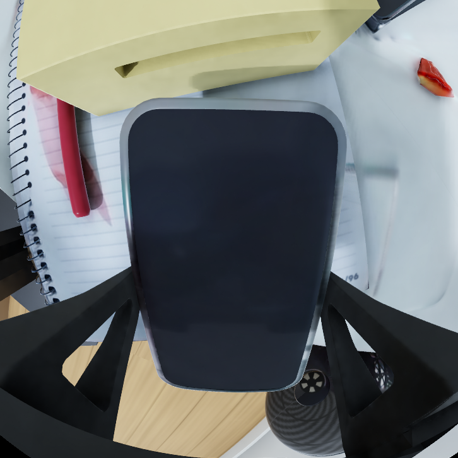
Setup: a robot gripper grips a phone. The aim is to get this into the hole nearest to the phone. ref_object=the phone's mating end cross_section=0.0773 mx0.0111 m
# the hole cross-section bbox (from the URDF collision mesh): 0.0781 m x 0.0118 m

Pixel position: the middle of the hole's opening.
[220, 49]
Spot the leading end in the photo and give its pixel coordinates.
[233, 98]
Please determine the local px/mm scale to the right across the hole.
2.7
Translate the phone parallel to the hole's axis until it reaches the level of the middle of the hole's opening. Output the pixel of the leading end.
[220, 44]
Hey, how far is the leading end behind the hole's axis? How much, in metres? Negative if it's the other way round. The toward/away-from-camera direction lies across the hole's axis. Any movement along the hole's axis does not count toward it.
-0.005
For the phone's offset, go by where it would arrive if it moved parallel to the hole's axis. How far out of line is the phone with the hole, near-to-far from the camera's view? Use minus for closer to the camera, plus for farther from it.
-5 mm
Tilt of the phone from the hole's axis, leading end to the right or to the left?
Right
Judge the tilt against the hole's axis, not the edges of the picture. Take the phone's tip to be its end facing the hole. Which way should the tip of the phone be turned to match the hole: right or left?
Left
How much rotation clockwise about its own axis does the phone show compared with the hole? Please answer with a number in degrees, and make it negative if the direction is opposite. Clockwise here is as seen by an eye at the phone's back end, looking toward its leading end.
-6.3
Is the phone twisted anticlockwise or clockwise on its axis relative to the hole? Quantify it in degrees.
6.3 deg anticlockwise
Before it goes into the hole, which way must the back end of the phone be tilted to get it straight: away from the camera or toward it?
The back end must be tilted 9.3° toward the camera.
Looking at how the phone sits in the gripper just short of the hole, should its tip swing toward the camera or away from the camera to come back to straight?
Its tip should swing 9.3° away from the camera.
